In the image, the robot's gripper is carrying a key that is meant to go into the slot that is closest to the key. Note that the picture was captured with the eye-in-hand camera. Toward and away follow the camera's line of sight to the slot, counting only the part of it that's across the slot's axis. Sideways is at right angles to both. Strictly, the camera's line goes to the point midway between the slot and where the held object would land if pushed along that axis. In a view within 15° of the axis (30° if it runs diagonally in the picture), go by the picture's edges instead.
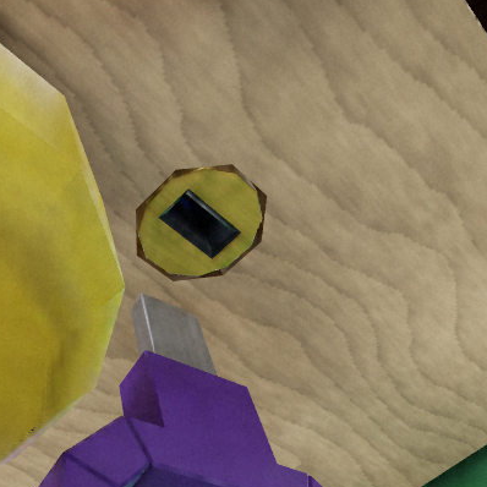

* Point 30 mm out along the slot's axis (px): (275, 377)
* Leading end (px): (161, 304)

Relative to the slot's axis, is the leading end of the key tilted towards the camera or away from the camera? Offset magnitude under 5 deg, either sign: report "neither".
neither
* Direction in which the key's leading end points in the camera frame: [-0.12, -0.53, 0.84]
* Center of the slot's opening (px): (200, 225)

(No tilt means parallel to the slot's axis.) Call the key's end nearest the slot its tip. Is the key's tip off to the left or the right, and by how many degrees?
The right, 1.8°

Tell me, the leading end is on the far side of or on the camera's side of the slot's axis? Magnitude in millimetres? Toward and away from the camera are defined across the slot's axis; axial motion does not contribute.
Far side, 2 mm
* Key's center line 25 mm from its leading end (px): (203, 455)
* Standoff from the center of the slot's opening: 11 mm
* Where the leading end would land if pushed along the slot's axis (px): (145, 258)
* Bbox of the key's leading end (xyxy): [130, 287, 192, 321]

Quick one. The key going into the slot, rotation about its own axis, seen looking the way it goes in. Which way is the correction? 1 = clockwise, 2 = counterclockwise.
1
